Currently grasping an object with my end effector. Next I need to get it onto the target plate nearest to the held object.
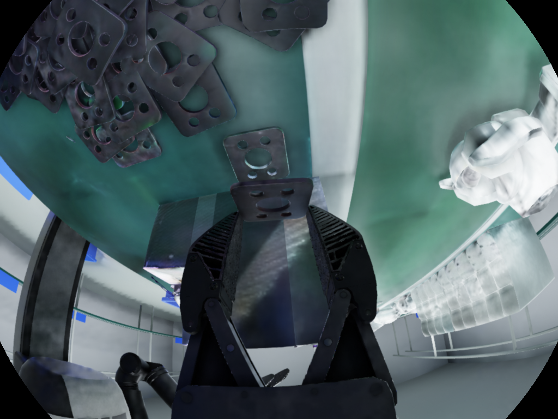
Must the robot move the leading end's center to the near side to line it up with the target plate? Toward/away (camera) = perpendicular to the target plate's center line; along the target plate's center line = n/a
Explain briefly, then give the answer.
Leading end at (272, 201), target plate at (258, 159)
Gap along the axis ≈ 54.0 mm
Pushed straight on, it lands at (269, 153)
Its miss has a component of 5.0 px to the near side
Scale that way ≈ 0.87 px/mm
Offset = 5.0 / 0.87 = 5.7 mm
So: no
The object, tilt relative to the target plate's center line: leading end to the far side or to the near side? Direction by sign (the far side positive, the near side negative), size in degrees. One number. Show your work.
Leading end at (272, 201)
10 mm back along its center line: (273, 214)
If it were straight, that would be at (273, 213)
The difference has a component of 1.8 px to the far side
At about 0.85 px/mm, that's 1.8 / 0.85 = 2.1 mm
Its back end leans asin(2.1 / 10) = 12° that way, so its leading end points to the near side
So: -12
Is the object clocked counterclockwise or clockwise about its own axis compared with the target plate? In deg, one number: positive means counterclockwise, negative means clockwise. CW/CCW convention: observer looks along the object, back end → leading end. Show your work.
Across its leading end, its midline runs from (236, 204) to (309, 199)
Matched to the target plate, that would run from (237, 206) to (309, 197)
So it's rolled about 7° clockwise
So: -7
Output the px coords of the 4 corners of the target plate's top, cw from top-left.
(220, 138), (282, 126), (290, 177), (239, 185)
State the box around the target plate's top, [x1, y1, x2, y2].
[220, 126, 290, 185]
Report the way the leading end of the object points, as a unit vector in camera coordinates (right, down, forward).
[-0.07, -0.91, 0.40]
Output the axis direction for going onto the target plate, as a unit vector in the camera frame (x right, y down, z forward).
[-0.07, -0.80, 0.59]
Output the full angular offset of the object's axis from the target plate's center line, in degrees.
13°
